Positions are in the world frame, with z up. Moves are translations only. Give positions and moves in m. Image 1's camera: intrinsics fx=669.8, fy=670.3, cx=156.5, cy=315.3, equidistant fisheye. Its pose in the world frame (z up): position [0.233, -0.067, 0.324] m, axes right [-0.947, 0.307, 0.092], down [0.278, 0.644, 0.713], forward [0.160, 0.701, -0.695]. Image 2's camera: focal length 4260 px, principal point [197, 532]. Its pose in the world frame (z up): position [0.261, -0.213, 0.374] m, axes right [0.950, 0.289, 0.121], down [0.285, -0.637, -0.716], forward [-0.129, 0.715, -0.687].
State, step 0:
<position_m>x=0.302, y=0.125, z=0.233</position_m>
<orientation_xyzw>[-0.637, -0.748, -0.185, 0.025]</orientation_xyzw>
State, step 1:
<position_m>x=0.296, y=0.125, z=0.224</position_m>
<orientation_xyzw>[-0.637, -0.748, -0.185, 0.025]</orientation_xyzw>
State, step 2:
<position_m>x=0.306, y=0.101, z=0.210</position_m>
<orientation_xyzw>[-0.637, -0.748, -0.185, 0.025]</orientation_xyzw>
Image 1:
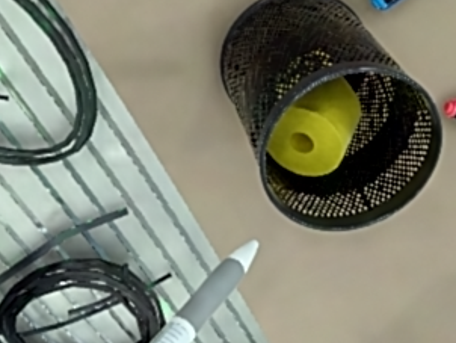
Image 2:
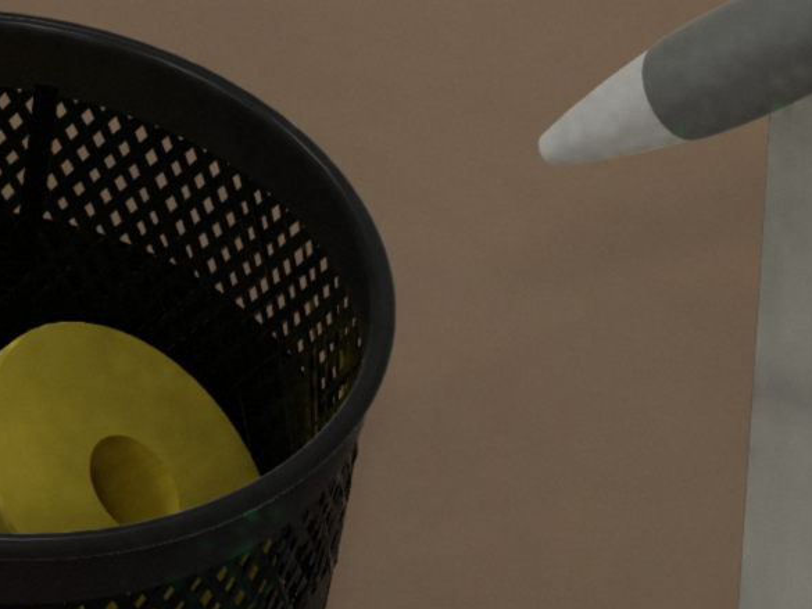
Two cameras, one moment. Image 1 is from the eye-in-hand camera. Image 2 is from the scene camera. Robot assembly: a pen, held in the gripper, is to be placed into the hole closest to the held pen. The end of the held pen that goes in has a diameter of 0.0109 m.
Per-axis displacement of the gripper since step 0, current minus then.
x=0.004, y=-0.024, z=-0.023

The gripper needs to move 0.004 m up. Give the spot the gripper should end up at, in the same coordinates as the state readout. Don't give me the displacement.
x=0.306, y=0.101, z=0.214
